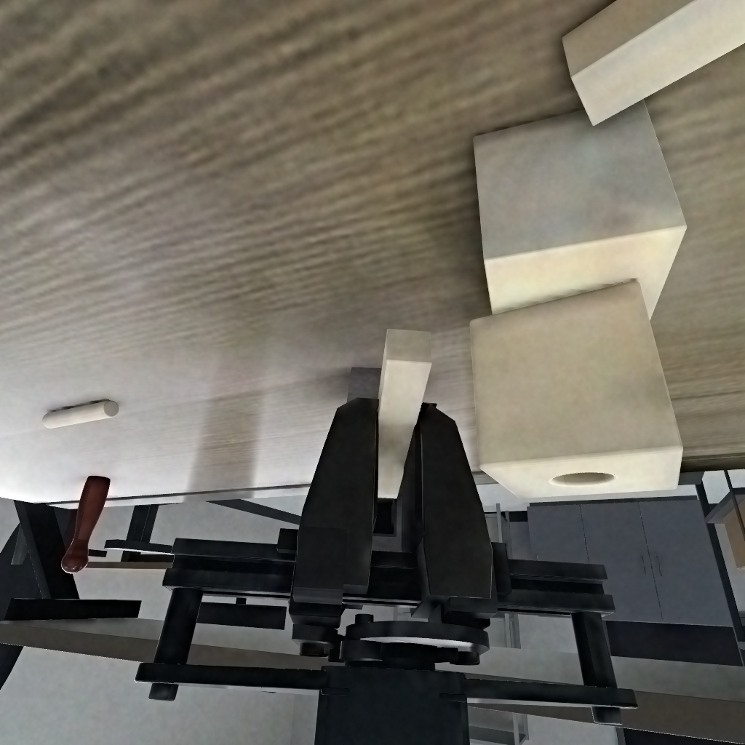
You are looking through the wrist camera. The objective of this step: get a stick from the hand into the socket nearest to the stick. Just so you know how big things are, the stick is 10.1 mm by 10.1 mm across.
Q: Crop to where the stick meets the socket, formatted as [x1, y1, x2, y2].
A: [310, 420, 440, 550]
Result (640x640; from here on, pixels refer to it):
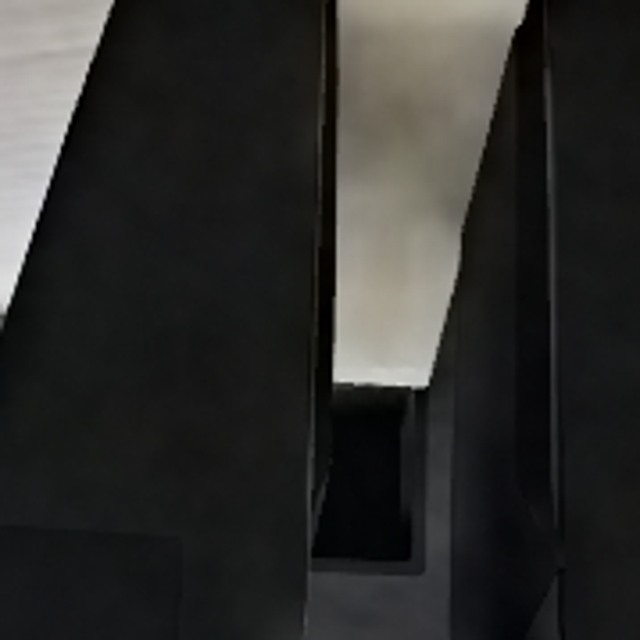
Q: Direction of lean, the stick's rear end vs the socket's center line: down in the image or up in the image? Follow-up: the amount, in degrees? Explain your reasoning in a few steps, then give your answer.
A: Leading end at (355, 315)
30 mm back along its center line: (400, 84)
If it were straight, that would be at (376, 201)
The difference has a component of 121.4 px up in the image
At about 16.78 px/mm, that's 121.4 / 16.78 = 7.2 mm
Its rear end leans asin(7.2 / 30) = 14° that way, so its leading end points down in the image
Final answer: 14 deg up
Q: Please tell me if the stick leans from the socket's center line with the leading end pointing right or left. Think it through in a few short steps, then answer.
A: Leading end at (355, 315)
30 mm back along its center line: (400, 84)
If it were straight, that would be at (376, 201)
The difference has a component of 26.5 px right
At about 17.24 px/mm, that's 26.5 / 17.24 = 1.5 mm
Its rear end leans asin(1.5 / 30) = 3° that way, so its leading end points left
Final answer: Left
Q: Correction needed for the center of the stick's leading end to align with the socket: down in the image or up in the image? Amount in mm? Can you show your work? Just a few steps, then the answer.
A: Leading end at (355, 315), socket at (328, 469)
Gap along the axis ≈ 4.8 mm
Pushed straight in, it lands at (353, 330)
Its miss has a component of 138.7 px up in the image
Scale that way ≈ 14.61 px/mm
Offset = 138.7 / 14.61 = 9.5 mm
Final answer: 9.5 mm down
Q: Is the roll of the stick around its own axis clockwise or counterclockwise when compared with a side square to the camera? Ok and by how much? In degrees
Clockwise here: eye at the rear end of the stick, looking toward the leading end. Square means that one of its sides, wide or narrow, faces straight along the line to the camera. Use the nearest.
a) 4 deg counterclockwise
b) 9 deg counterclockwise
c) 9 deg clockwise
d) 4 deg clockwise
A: b
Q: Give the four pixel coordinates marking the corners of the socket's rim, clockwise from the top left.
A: (248, 379), (414, 386), (412, 561), (240, 555)
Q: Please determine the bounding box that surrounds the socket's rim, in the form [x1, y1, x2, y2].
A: [240, 379, 414, 561]
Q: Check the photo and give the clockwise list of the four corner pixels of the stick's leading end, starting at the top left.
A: (286, 245), (428, 254), (428, 389), (280, 380)
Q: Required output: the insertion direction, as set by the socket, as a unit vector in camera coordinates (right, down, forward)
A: [-0.02, 0.44, 0.90]
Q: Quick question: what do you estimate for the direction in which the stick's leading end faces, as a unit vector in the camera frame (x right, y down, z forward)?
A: [-0.07, 0.64, 0.77]
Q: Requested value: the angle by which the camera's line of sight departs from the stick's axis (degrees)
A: 27
